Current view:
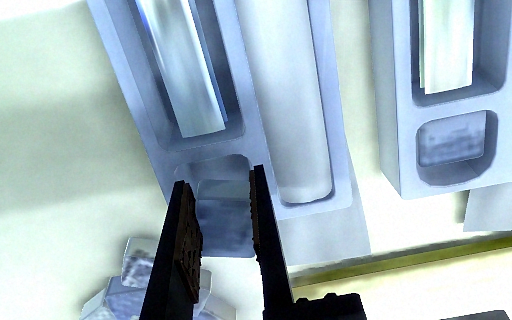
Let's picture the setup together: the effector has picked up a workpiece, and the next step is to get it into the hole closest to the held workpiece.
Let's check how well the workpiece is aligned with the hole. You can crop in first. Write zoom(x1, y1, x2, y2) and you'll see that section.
zoom(140, 110, 320, 290)
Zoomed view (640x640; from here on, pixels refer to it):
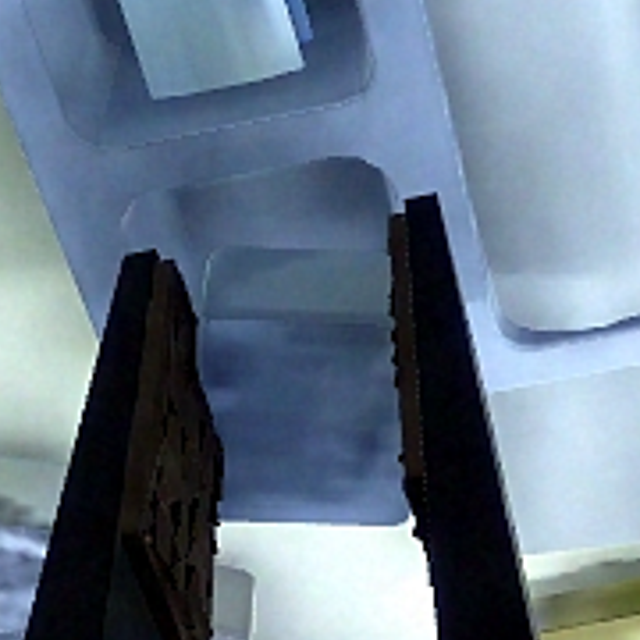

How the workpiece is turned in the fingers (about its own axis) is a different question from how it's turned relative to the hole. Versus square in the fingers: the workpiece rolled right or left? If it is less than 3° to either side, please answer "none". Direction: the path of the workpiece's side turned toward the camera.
Right

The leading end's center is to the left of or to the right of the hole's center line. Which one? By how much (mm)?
5.2 mm right

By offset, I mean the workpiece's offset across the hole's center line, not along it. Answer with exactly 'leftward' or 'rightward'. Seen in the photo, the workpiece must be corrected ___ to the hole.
leftward

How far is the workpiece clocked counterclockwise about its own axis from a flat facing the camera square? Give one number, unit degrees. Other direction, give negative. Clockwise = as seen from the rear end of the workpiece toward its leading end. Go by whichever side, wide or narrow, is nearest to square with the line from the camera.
0

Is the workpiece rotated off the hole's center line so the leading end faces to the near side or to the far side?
Far side

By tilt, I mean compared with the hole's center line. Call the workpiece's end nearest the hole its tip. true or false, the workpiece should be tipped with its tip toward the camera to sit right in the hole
true
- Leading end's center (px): (313, 346)
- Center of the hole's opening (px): (277, 283)
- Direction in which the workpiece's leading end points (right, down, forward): [-0.03, -0.49, 0.87]
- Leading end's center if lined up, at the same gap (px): (273, 346)
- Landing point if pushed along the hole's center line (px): (314, 283)
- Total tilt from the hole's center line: 3°
